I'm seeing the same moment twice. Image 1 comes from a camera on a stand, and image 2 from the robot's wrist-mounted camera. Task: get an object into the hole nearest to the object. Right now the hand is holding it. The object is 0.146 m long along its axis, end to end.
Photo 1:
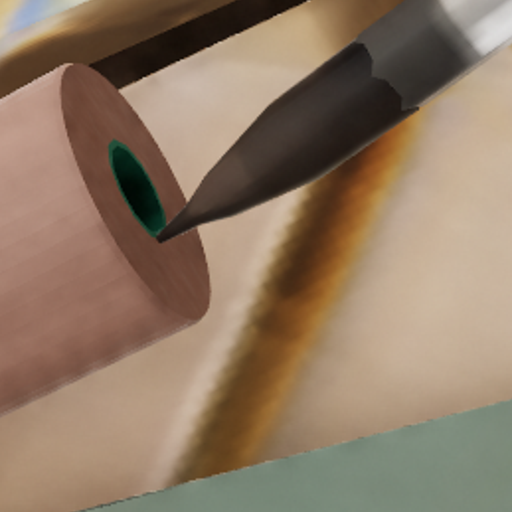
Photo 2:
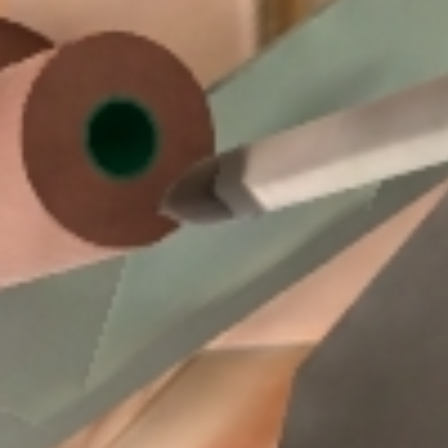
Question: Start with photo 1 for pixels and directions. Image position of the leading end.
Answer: (158, 240)
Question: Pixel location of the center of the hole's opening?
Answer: (138, 189)
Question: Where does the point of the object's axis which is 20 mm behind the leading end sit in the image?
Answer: (342, 106)
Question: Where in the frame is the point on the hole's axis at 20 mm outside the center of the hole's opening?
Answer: (332, 89)
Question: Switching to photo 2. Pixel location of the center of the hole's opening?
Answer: (122, 137)
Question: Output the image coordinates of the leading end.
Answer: (157, 209)
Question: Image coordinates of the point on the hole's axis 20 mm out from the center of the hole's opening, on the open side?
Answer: (217, 104)
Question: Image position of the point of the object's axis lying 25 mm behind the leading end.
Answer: (248, 180)
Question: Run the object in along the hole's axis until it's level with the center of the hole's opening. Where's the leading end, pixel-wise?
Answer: (147, 212)
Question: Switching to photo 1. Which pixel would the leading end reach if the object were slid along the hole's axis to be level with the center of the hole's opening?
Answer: (138, 250)
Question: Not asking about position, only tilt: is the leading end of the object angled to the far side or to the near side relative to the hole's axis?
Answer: far side
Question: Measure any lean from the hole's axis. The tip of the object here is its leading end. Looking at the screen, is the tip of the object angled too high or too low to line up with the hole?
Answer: Too low
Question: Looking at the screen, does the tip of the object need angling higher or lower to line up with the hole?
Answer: Higher
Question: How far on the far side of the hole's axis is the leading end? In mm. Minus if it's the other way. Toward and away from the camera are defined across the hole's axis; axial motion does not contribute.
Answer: -8.0
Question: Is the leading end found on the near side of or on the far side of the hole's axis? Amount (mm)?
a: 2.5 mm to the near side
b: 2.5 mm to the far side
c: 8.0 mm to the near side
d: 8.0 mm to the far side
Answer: c
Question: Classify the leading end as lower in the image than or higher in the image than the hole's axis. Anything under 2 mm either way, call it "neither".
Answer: lower
